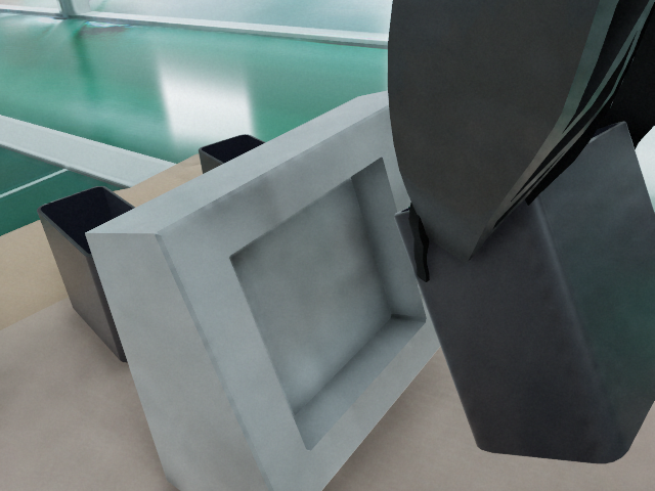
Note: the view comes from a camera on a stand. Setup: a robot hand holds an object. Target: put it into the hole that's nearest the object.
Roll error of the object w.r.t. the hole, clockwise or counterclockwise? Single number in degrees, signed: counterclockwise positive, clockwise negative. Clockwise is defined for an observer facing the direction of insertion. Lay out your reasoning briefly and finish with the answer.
Across its leading end, its midline runs from [457, 182] to [528, 385]
Matched to the hole, that would run from [449, 188] to [534, 376]
So it's rolled about 9° clockwise
Answer: -9
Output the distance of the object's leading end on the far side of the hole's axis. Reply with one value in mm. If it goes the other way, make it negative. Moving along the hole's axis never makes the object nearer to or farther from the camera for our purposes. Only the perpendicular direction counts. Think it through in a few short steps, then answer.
Leading end at [493, 286], hole at [347, 295]
Gap along the axis ≈ 38.1 mm
Pushed straight in, it lands at [361, 276]
Its miss has a component of 12.3 px away from the camera
Scale that way ≈ 2.36 px/mm
Offset = 12.3 / 2.36 = 5.2 mm
Answer: 5.2
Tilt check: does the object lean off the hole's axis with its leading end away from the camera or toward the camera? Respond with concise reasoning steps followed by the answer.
If it were straight, the object would be seen about 65° from end-on
It's seen about 59° from end-on
Its tail end leans 65 - 59 = 6° toward the camera, so its leading end points away from the camera
Answer: away
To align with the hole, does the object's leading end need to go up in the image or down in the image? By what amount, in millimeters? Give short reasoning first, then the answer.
Leading end at [493, 286], hole at [347, 295]
Gap along the axis ≈ 38.1 mm
Pushed straight in, it lands at [361, 276]
Its miss has a component of 19.5 px up in the image
Scale that way ≈ 3.75 px/mm
Offset = 19.5 / 3.75 = 5.2 mm
Answer: down, 5.2 mm
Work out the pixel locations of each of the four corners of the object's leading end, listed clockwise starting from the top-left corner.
[387, 216], [510, 157], [570, 336], [473, 451]
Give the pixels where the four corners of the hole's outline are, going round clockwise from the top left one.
[228, 256], [382, 156], [427, 320], [308, 454]
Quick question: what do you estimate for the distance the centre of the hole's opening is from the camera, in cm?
14.9 cm
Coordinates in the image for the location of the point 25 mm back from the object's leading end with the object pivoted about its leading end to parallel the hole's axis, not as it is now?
[614, 294]
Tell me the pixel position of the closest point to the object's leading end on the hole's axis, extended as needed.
[481, 308]
